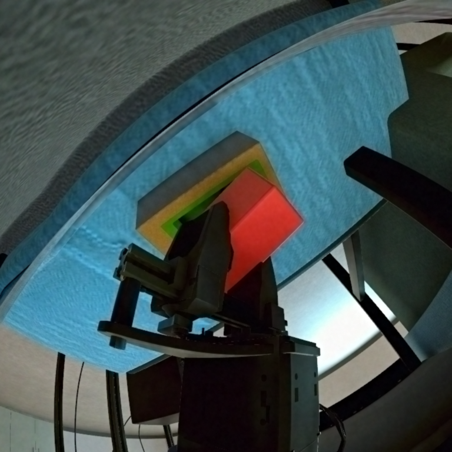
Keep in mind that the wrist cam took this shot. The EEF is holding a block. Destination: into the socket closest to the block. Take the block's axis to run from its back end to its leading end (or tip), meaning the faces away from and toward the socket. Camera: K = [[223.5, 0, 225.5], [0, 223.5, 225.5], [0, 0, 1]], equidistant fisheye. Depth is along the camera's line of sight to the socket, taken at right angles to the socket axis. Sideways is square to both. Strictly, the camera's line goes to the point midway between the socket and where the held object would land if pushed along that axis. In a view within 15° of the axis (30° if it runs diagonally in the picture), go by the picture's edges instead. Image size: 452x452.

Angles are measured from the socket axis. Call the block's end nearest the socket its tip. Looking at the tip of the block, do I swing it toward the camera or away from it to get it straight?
Toward
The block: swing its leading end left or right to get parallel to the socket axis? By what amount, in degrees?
right, 2 degrees
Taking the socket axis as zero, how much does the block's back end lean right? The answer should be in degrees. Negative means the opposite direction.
2
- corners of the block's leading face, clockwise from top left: x=247, y=165, x=276, y=197, x=208, y=265, x=172, y=244
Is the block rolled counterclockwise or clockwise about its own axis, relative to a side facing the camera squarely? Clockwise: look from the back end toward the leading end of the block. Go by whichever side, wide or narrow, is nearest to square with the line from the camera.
counterclockwise
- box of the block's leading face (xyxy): [172, 165, 276, 265]
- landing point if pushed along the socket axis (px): x=217, y=204
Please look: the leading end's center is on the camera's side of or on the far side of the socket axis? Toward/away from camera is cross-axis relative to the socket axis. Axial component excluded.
camera's side
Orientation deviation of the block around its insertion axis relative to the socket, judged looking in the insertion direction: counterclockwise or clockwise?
counterclockwise
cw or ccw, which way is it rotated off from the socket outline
ccw
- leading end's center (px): x=226, y=220
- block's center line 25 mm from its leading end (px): x=242, y=244
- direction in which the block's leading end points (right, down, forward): [-0.32, -0.50, 0.81]
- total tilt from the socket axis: 3 degrees
